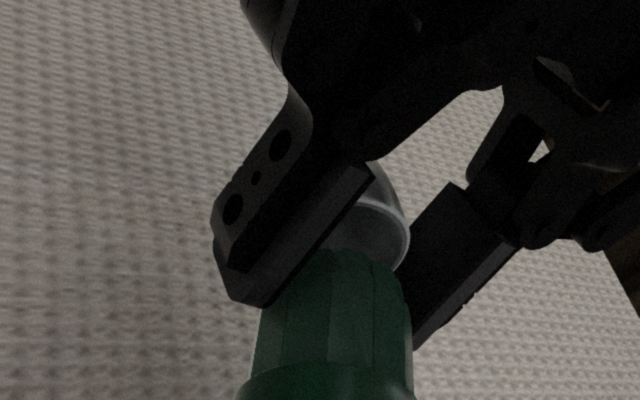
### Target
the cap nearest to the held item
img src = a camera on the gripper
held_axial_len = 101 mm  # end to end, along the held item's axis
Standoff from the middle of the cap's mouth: 0.008 m
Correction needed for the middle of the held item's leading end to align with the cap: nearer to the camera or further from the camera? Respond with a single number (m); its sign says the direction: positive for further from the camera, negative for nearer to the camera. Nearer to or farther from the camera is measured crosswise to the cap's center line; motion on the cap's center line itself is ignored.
-0.003
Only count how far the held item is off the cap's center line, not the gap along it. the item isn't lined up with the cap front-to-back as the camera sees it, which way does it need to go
forward, toward the camera
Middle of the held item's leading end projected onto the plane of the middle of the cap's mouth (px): [329, 265]
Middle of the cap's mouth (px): [329, 256]
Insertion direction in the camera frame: [-0.20, -0.73, 0.66]
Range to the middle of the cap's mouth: 16.0 cm
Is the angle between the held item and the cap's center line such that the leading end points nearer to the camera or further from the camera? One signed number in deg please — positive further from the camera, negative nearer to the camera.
+8.5
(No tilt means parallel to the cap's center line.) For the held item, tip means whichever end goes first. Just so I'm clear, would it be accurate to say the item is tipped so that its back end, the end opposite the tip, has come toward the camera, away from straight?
Yes
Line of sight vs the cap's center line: 53.5 deg
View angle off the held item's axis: 49.5 deg
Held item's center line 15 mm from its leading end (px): [332, 347]
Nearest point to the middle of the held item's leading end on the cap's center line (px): [336, 283]
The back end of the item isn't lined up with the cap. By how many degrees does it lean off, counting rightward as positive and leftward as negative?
-14.1°
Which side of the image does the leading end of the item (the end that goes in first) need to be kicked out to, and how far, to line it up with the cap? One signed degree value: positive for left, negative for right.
14.1°
